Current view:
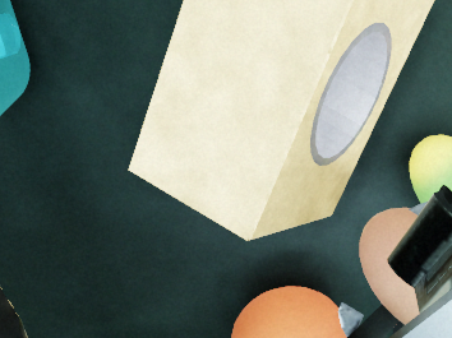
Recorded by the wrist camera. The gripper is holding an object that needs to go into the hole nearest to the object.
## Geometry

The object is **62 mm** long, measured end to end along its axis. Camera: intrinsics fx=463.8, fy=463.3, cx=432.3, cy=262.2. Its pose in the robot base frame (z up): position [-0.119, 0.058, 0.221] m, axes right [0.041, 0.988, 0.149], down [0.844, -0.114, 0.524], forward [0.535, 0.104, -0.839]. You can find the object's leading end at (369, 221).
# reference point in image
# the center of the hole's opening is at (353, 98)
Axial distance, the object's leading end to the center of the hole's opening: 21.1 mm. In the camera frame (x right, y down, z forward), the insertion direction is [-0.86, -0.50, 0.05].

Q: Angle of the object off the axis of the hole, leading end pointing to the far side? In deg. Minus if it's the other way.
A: 5

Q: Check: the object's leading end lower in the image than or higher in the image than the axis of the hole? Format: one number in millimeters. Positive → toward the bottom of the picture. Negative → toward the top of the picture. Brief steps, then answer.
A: Leading end at (369, 221), hole at (353, 98)
Gap along the axis ≈ 21.1 mm
Pushed straight in, it lands at (321, 194)
Its miss has a component of 98.0 px toward the bottom of the picture
Scale that way ≈ 2.83 px/mm
Offset = 98.0 / 2.83 = 34.6 mm
Answer: 34.6

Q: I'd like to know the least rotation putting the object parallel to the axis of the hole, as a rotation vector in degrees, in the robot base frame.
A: [-8, 1, 7]

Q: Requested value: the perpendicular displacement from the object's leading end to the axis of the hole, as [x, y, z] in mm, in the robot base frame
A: [-34.8, 16.4, 5.0]

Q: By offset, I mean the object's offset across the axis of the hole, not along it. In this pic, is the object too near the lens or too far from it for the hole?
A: Too far

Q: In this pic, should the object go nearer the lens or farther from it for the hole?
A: Nearer

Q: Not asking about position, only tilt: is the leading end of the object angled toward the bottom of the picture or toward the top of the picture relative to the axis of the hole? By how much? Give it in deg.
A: 10° up

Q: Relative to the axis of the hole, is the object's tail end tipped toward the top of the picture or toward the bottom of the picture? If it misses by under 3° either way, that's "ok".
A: Down

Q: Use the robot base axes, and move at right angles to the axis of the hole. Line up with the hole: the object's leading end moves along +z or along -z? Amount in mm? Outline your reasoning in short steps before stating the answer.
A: Move toward the bottom of the picture ≈ -34.6 mm, along [0.76, -0.58, 0.29]
Move to the far side ≈ -17.6 mm, along [0.48, 0.21, -0.85]
z: -34.6 × 0.29 + -17.6 × -0.85 = 4.9 mm
Answer: 4.9 mm +z
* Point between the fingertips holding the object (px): (442, 266)
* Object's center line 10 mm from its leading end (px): (389, 239)
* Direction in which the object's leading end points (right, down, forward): [-0.75, -0.65, 0.11]
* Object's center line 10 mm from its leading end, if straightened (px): (392, 235)
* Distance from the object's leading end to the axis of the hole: 38.8 mm
